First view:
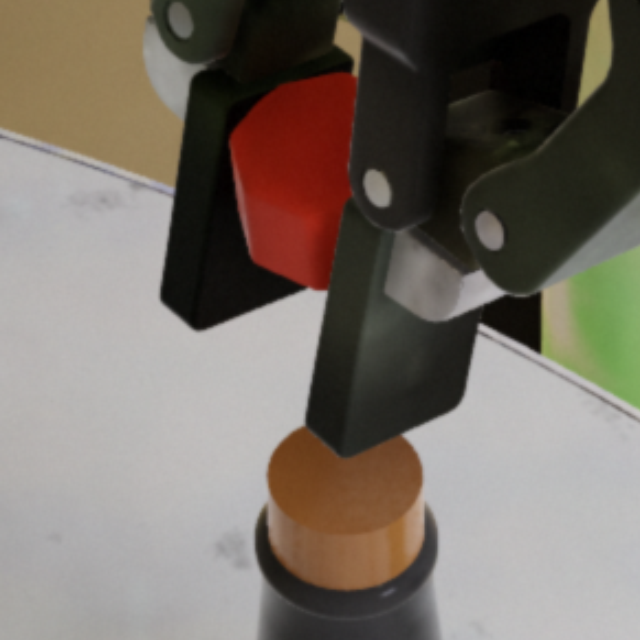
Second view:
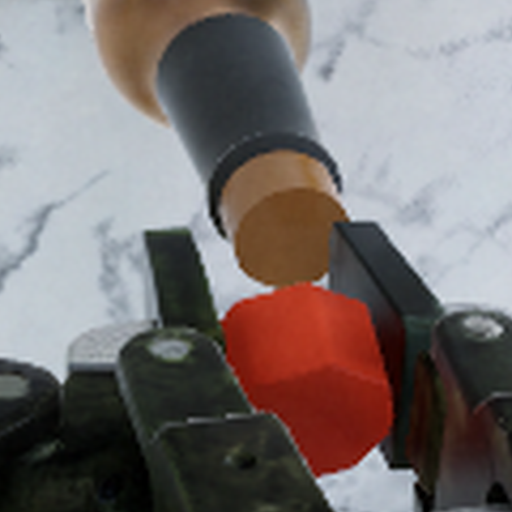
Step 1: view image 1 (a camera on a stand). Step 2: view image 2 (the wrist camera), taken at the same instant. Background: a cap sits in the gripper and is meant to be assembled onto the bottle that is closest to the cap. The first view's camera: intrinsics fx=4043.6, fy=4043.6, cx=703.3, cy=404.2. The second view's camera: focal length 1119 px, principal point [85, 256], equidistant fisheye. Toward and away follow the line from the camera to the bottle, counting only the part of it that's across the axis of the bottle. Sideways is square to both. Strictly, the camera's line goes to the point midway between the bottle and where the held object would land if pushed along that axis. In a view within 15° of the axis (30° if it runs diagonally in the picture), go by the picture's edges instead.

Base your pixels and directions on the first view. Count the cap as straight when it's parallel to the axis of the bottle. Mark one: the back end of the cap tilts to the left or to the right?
left
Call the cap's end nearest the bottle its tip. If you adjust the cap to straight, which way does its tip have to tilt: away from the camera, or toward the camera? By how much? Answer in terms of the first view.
Toward the camera, 4 degrees
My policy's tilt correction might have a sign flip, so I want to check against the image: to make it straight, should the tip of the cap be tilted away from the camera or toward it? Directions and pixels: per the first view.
The tip should be tilted toward the camera.
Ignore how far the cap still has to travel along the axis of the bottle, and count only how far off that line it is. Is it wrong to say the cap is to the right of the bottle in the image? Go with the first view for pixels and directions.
Yes
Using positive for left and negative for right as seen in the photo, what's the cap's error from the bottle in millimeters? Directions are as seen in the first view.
+1 mm
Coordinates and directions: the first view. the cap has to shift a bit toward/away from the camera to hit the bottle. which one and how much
toward, 11 mm
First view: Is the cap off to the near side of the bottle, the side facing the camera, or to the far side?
far
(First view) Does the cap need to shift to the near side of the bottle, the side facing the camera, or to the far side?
near
